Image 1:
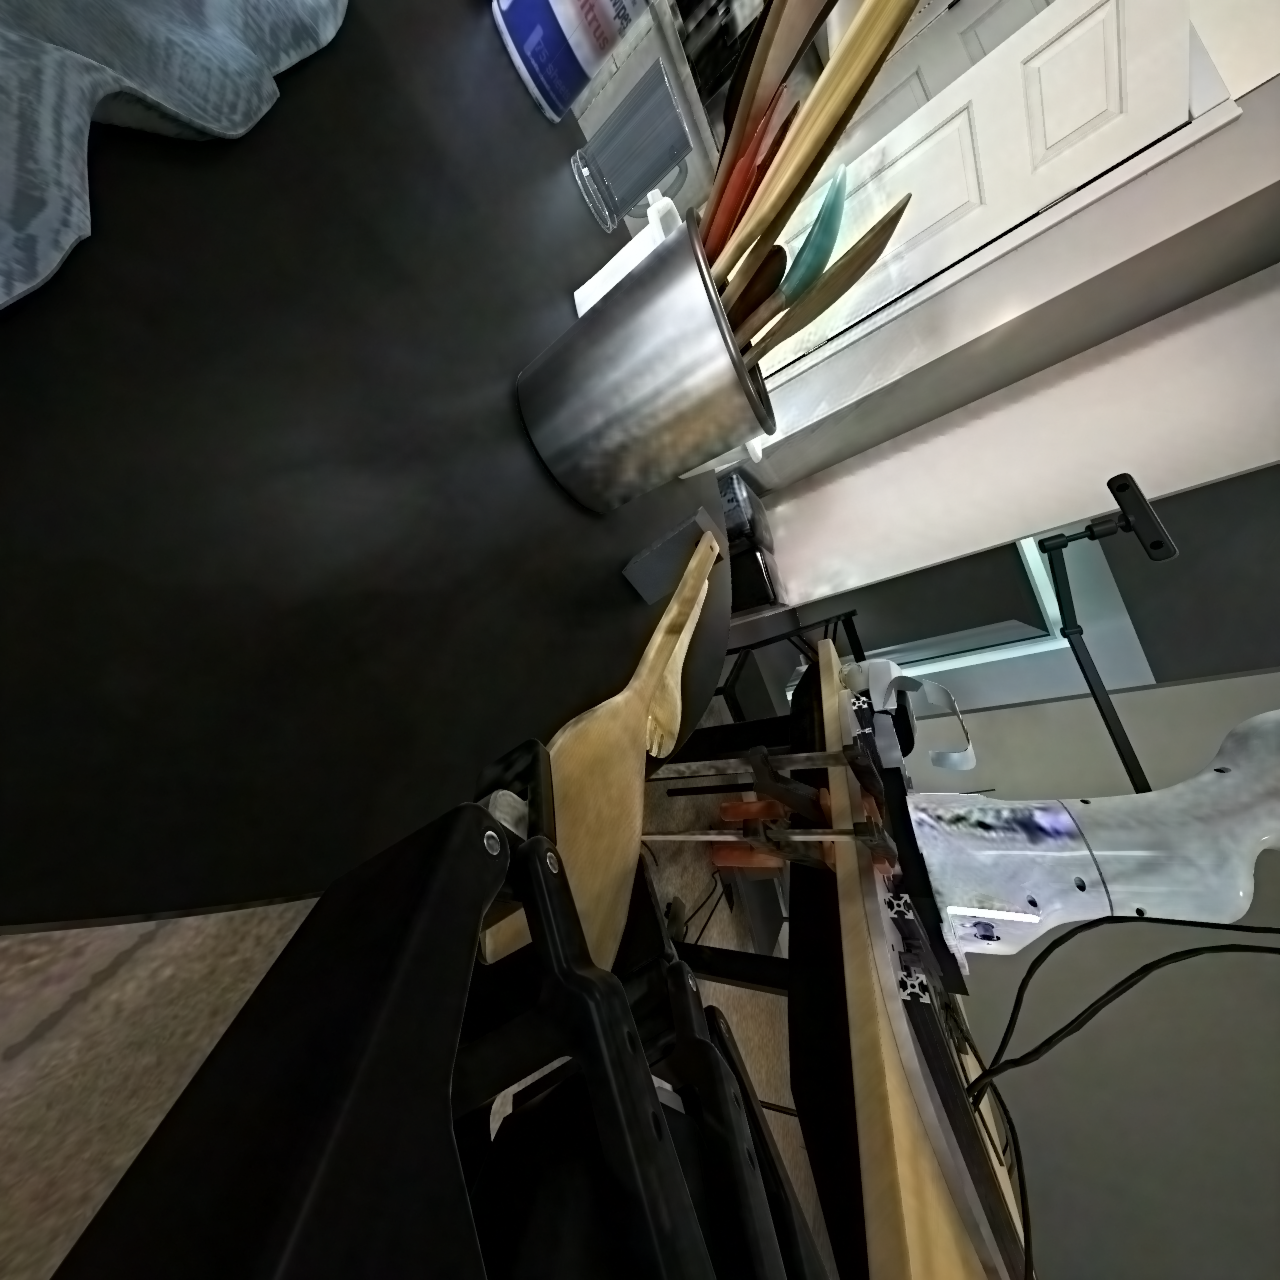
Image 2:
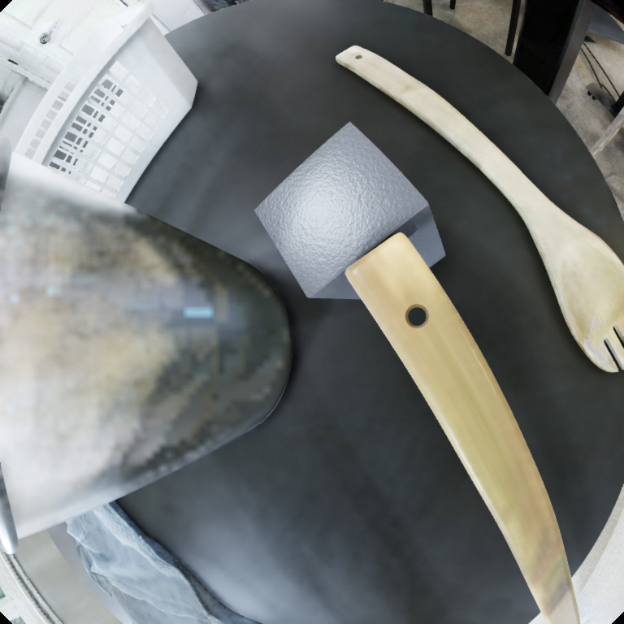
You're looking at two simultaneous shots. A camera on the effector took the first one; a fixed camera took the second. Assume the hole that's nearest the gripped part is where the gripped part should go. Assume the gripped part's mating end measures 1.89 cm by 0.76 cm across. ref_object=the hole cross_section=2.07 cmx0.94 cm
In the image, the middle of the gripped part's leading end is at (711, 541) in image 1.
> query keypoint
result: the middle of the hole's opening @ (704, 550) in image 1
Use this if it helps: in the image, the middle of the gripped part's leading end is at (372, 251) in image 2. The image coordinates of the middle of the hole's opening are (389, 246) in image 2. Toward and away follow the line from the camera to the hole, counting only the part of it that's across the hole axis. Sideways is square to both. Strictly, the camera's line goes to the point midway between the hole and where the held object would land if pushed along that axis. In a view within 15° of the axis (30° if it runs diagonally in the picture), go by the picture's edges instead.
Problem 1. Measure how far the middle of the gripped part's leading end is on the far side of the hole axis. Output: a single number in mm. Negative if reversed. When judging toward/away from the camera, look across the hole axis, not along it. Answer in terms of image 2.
-9.6

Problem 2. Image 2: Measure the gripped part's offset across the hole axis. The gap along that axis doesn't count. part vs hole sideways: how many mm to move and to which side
4.6 mm, right

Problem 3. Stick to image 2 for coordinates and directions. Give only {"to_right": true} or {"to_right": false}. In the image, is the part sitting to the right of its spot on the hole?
{"to_right": false}

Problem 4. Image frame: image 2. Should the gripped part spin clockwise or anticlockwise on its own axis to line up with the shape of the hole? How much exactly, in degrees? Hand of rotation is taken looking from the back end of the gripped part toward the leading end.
9° anticlockwise
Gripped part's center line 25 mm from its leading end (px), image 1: (706, 552)
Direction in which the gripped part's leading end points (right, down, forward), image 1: [0.30, -0.56, 0.77]
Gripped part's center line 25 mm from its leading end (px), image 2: (427, 333)
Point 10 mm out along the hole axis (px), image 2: (409, 274)
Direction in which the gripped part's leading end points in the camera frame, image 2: [-0.50, -0.83, 0.23]
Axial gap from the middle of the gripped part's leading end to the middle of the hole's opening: 1.1 mm
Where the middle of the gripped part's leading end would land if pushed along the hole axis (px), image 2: (370, 248)
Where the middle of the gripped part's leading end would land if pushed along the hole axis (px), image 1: (712, 540)
